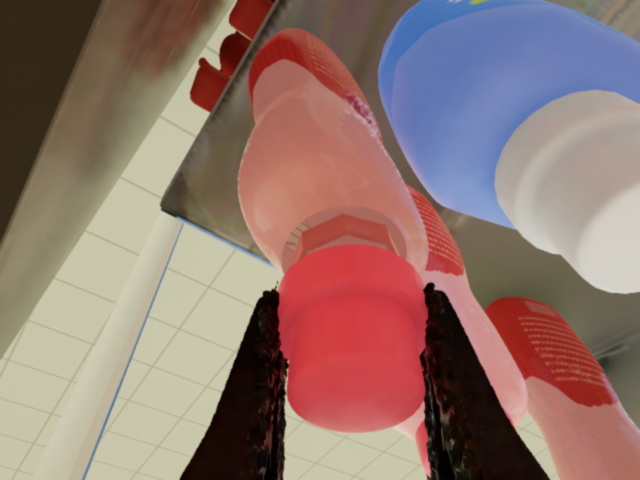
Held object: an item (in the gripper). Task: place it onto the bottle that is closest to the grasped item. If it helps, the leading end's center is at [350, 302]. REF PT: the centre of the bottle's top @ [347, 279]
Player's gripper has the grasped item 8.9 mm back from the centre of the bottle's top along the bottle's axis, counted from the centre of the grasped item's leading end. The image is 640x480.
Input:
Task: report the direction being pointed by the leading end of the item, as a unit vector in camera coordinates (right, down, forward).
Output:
[0.01, -0.61, 0.79]
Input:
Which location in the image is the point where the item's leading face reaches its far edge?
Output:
[360, 350]
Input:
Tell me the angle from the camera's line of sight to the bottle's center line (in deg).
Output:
39°
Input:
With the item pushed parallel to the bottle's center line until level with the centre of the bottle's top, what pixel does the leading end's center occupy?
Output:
[346, 280]
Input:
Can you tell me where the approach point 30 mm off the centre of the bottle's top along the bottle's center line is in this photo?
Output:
[364, 369]
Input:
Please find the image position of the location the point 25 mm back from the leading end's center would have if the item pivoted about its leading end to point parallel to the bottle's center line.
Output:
[365, 385]
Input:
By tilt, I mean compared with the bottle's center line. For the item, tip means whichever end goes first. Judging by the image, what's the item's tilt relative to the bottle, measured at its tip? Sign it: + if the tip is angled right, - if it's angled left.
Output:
5°
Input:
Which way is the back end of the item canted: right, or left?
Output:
It's canted left.
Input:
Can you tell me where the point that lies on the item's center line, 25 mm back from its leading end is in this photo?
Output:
[355, 390]
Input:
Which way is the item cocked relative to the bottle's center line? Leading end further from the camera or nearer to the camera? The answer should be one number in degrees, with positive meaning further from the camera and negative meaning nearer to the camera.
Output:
-3
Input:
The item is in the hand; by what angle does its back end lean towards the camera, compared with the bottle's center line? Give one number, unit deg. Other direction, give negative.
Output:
-3
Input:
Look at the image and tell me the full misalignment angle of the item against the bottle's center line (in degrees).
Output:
6°
